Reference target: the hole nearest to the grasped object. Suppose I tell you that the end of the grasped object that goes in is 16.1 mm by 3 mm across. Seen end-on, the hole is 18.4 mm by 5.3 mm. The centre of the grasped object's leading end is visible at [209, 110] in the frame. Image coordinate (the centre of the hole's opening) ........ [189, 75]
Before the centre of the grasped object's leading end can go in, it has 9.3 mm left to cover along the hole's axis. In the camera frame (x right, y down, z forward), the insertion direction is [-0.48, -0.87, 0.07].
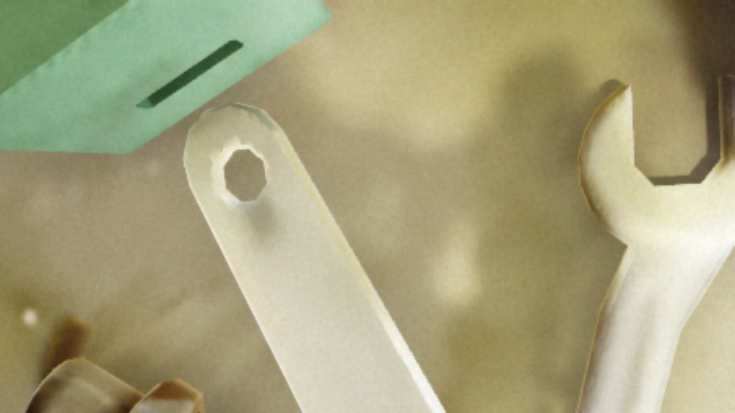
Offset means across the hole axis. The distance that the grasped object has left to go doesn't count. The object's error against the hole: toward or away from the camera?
Toward
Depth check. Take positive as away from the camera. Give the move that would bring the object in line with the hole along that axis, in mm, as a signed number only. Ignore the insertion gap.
+12.1
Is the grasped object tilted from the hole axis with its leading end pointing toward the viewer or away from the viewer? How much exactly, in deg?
0°
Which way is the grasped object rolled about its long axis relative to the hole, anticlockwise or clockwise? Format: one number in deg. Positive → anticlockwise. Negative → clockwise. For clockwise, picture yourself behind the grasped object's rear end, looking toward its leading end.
+6
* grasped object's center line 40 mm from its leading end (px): [353, 378]
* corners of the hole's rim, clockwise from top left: [133, 106], [232, 38], [246, 44], [150, 109]
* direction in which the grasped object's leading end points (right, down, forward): [-0.47, -0.88, 0.07]
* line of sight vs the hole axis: 72°
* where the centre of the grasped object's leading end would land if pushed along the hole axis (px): [176, 50]
